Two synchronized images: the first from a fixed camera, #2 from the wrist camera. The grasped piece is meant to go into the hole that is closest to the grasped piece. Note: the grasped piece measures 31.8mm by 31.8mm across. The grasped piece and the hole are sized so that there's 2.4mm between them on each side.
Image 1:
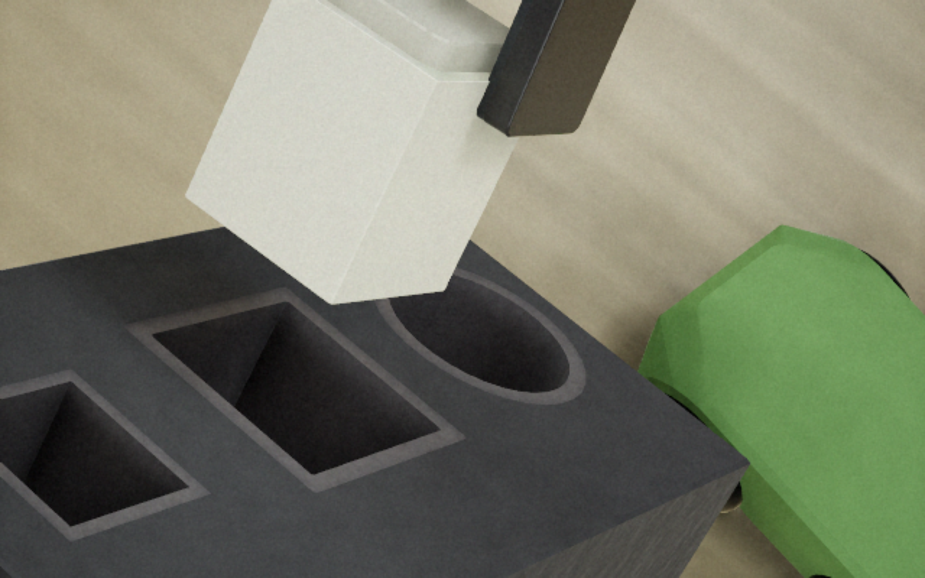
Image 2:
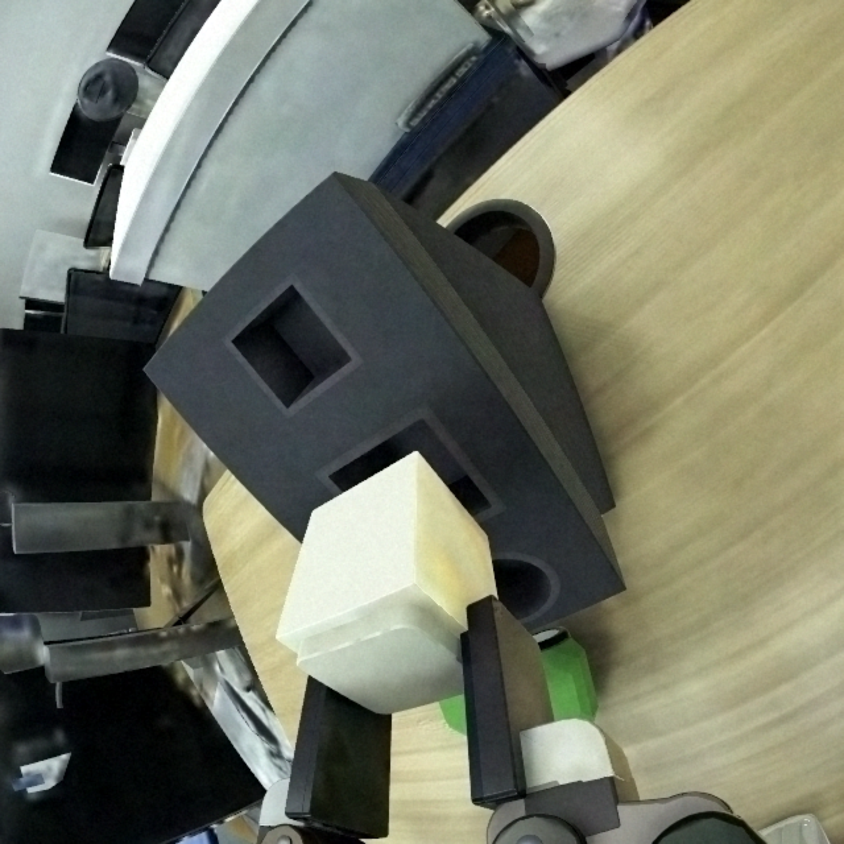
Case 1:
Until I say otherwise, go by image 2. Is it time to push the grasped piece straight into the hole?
No. Tilt the grasped piece's rear end 6° left, pivoting on its leading end. Shift the grasped piece 8.0 mm away from the camera. Then slide it straight in.
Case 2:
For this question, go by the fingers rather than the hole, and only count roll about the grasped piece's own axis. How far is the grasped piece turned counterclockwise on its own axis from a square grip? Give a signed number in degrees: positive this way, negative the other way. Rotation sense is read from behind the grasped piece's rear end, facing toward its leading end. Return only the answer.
0
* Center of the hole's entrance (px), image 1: (299, 383)
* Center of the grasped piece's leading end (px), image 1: (316, 245)
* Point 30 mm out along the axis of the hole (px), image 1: (376, 233)
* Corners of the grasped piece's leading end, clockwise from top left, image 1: (183, 196), (303, 190), (444, 291), (330, 305)
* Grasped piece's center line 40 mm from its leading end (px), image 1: (421, 20)
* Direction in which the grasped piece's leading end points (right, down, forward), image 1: [-0.42, 0.85, 0.33]
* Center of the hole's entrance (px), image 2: (409, 492)
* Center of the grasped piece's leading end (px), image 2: (401, 524)
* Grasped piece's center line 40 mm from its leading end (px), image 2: (393, 664)
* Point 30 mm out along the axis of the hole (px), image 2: (395, 561)
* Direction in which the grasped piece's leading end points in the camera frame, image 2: [0.00, -0.47, 0.88]
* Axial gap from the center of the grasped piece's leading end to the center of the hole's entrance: 24.7 mm
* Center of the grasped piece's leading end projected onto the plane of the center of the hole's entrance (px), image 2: (412, 470)
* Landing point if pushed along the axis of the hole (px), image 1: (253, 369)
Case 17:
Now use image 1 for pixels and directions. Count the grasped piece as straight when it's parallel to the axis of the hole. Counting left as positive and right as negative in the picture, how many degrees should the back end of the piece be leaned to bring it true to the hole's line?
-2°
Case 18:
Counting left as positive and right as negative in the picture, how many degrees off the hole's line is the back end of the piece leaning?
2°
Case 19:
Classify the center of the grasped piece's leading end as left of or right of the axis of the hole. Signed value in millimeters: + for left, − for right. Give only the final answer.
7.6
